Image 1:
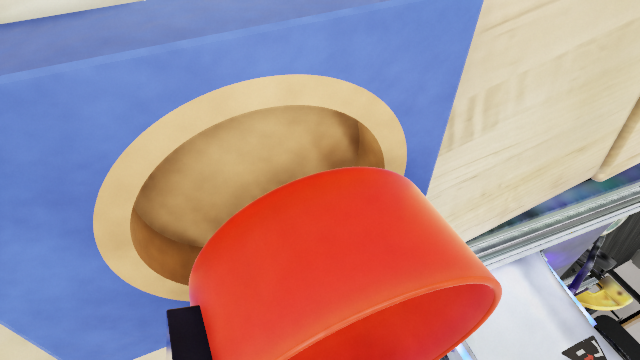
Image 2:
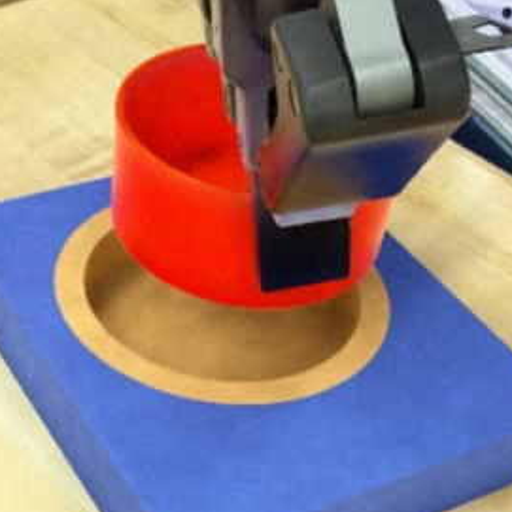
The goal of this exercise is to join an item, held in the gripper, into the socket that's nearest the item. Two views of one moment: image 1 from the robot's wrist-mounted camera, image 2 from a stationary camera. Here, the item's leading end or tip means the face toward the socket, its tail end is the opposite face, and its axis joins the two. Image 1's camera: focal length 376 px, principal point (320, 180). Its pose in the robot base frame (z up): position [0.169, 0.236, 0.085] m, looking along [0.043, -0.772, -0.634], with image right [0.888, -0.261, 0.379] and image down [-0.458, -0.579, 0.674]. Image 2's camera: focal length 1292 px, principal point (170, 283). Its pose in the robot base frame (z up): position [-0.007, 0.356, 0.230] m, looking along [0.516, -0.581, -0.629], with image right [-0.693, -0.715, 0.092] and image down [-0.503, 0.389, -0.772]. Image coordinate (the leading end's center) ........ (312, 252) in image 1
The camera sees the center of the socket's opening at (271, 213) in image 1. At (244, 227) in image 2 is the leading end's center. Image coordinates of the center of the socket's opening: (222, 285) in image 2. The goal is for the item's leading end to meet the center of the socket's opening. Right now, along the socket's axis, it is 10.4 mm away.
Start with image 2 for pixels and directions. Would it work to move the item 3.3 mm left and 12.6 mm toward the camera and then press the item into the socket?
Yes. It's already straight, so go ahead.
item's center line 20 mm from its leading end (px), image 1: (340, 313)
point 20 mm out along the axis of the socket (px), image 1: (295, 271)
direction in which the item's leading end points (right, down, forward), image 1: [-0.38, -0.68, 0.63]
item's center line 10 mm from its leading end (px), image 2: (249, 196)
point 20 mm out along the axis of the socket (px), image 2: (232, 224)
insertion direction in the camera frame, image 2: [-0.09, 0.77, 0.63]
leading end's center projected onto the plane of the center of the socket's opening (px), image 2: (239, 258)
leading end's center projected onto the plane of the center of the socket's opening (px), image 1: (300, 225)
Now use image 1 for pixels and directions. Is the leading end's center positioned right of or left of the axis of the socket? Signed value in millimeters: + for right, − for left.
6.4
